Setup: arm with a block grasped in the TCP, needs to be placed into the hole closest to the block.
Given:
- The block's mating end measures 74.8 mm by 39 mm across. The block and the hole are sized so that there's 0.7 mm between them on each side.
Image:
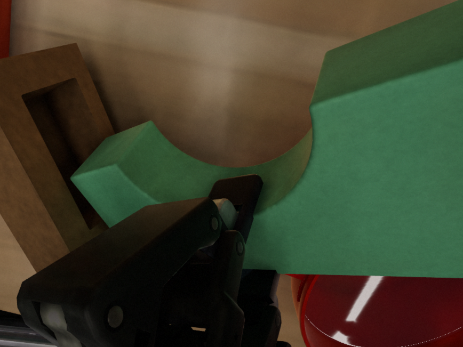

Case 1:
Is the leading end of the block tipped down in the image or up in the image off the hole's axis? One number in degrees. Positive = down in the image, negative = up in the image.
1
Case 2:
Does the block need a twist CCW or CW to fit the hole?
It needs a 13° twist CW.
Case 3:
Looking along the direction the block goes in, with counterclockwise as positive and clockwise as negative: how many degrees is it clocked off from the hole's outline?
13°
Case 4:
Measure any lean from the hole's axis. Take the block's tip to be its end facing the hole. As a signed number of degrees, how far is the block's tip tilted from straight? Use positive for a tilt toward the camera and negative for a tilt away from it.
-4°
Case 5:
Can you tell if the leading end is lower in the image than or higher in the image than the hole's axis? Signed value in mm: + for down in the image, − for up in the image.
34.3
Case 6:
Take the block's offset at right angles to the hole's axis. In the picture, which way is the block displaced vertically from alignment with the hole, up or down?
Down
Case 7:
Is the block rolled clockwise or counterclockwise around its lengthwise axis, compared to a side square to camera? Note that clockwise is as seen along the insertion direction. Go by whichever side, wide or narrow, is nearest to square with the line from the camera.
counterclockwise
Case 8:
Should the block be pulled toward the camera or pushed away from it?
pulled
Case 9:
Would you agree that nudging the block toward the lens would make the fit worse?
No
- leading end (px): (124, 206)
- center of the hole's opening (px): (82, 154)
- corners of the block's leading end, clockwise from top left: (105, 137), (166, 226), (141, 270), (67, 178)
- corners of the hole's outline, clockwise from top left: (20, 95), (75, 77), (128, 197), (89, 230)
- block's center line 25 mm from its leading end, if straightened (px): (157, 201)
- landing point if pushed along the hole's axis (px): (118, 206)
